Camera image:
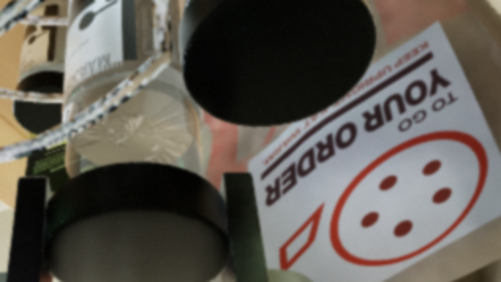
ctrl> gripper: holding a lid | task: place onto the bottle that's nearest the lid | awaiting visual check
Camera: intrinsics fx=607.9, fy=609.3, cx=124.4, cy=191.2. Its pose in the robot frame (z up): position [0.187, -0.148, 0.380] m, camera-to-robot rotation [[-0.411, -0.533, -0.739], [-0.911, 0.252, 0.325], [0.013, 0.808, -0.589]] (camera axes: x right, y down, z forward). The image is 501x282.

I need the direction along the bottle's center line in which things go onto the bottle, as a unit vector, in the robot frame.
[0.00, 0.00, -1.00]
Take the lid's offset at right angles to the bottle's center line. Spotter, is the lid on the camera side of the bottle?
Yes
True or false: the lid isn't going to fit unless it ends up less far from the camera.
False
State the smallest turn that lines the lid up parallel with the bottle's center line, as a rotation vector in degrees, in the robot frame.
[0, -1, 0]
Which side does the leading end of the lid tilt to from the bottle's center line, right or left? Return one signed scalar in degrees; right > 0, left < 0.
0
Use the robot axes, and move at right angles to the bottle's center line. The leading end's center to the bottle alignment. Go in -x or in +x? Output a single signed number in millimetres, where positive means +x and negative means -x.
-9.0
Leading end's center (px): (135, 218)
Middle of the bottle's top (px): (133, 133)
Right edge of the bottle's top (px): (195, 131)
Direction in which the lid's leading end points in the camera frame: [-0.01, -0.80, 0.60]
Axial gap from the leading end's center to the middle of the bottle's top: 36.7 mm
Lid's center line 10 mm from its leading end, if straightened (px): (136, 252)
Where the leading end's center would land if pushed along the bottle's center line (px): (132, 111)
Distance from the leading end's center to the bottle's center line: 9.7 mm
